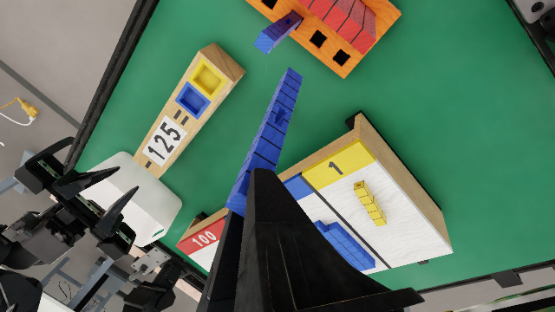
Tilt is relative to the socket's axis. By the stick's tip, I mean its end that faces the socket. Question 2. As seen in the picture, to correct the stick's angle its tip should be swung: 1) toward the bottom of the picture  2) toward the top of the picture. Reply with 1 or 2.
1
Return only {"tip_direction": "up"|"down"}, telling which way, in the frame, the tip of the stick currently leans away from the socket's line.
{"tip_direction": "up"}
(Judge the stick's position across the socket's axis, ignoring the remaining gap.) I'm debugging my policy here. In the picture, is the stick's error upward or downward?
Downward
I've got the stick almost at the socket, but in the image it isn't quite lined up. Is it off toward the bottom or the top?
bottom
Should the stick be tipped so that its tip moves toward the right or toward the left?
Its tip should move toward the right.
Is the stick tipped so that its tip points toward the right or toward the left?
Its tip points toward the left.
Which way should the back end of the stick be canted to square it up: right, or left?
It should be canted left.
